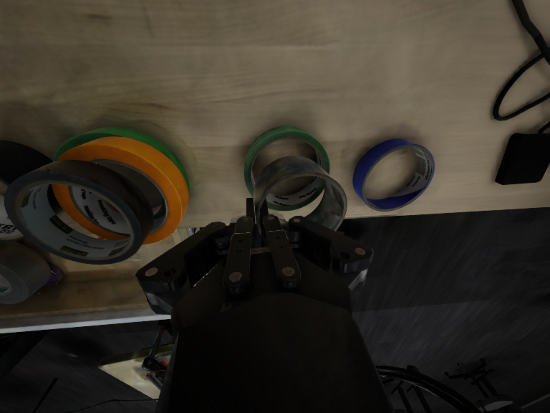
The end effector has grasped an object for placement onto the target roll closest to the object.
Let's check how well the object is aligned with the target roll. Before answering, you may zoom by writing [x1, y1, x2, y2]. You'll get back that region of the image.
[160, 70, 370, 280]
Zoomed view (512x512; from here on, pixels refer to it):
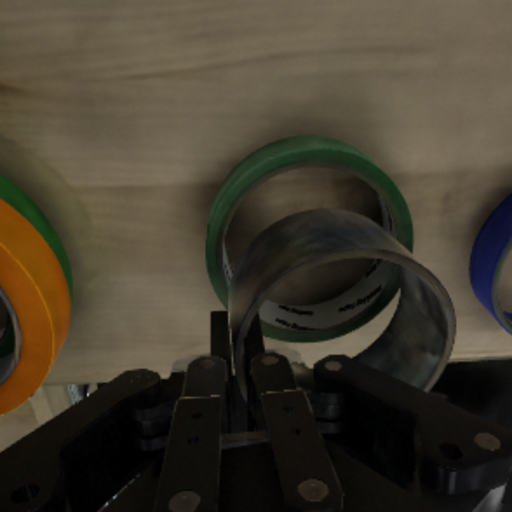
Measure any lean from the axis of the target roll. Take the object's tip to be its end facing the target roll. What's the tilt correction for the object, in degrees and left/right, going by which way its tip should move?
3.9° right
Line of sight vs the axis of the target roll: 25.0°
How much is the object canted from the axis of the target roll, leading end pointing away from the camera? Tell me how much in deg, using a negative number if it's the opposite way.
1.3
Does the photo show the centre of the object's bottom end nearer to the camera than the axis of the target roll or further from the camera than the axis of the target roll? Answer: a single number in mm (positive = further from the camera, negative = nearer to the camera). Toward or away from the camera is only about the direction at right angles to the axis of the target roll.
16.1
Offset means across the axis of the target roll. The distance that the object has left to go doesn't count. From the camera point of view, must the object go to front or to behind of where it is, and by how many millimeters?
To front, 16.1 mm
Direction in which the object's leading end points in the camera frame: [-0.14, -0.49, 0.86]
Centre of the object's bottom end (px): (317, 297)
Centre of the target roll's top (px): (310, 257)
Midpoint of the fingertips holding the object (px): (233, 333)
